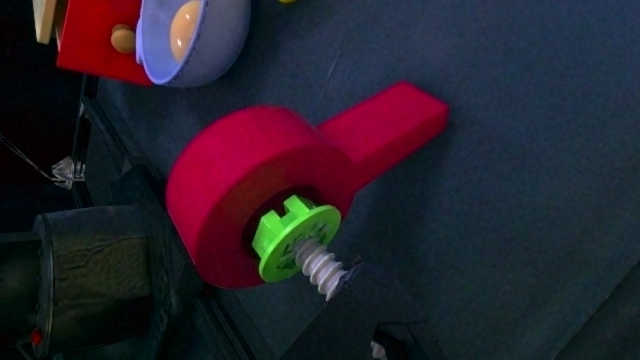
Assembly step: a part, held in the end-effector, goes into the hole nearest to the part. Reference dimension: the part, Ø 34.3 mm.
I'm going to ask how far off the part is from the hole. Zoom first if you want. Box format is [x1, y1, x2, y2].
[160, 70, 370, 280]
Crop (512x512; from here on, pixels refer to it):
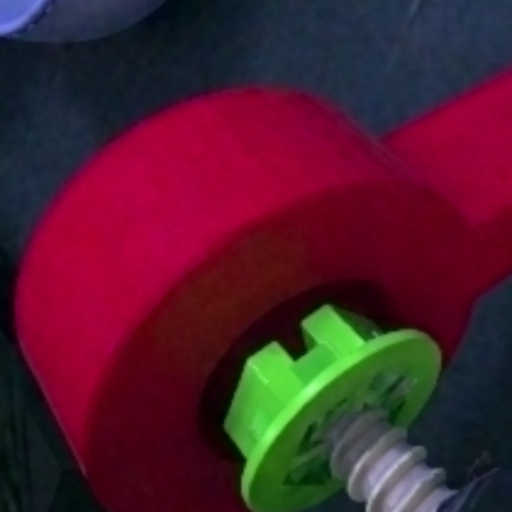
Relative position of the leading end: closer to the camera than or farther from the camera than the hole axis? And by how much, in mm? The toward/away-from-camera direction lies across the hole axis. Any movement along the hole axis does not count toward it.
7.6 mm closer
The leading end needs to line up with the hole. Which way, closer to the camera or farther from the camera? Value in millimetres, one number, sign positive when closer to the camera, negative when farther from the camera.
-7.6
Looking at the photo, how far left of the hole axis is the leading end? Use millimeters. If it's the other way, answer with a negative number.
0.6
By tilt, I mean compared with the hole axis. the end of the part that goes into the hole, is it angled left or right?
left
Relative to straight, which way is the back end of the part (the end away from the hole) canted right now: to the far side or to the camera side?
Far side
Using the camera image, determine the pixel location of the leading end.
x=298, y=369
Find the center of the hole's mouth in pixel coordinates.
x=307, y=375
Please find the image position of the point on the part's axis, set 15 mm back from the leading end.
x=361, y=442
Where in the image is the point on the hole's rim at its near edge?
x=261, y=316
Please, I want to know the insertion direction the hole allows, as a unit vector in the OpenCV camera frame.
[-0.57, -0.58, 0.58]
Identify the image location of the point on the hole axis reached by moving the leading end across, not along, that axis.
x=318, y=389
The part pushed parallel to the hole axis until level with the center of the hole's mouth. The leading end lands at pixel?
x=287, y=355
